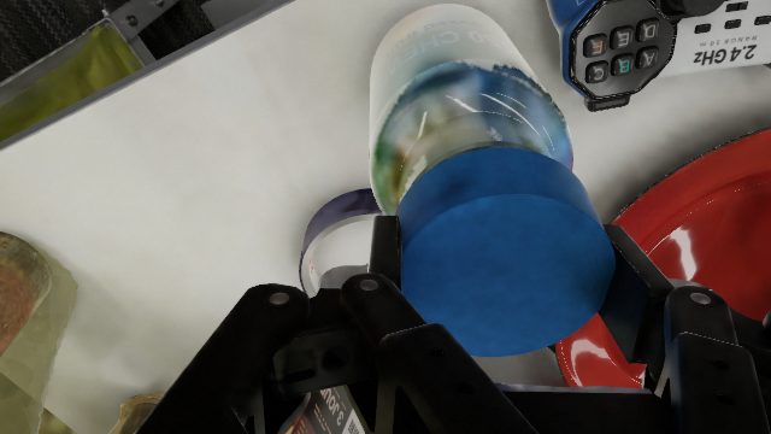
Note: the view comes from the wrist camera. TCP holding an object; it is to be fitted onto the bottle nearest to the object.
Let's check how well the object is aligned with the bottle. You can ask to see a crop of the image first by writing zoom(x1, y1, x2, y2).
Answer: zoom(310, 60, 600, 350)
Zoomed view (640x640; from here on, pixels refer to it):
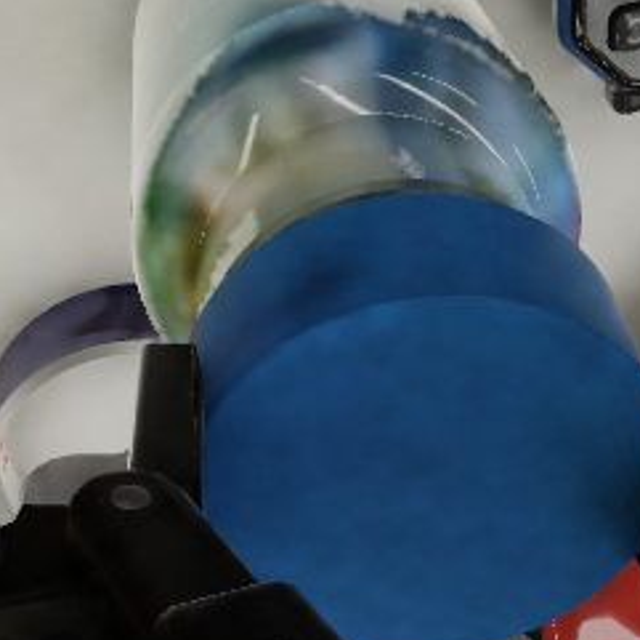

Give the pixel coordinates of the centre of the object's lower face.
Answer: [399, 384]

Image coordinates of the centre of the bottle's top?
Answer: [386, 348]

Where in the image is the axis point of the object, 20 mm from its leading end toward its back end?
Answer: [422, 486]

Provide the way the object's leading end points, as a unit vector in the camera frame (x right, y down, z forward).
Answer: [0.01, -0.60, 0.80]

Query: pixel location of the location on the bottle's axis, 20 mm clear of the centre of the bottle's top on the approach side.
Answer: [413, 435]

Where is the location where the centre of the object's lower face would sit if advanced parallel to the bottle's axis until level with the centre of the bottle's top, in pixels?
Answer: [390, 356]

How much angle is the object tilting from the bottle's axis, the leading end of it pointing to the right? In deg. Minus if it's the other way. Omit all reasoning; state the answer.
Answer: 3

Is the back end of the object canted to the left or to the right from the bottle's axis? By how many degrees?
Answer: left, 3°

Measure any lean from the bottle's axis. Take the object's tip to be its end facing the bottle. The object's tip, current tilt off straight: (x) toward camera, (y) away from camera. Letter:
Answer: x

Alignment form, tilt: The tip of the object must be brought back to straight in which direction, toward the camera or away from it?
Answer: The tip must be brought back 3° away from the camera.

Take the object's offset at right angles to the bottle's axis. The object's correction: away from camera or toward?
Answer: Toward the camera.

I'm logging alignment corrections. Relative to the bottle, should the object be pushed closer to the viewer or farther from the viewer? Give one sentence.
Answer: It should be pushed closer to the viewer.
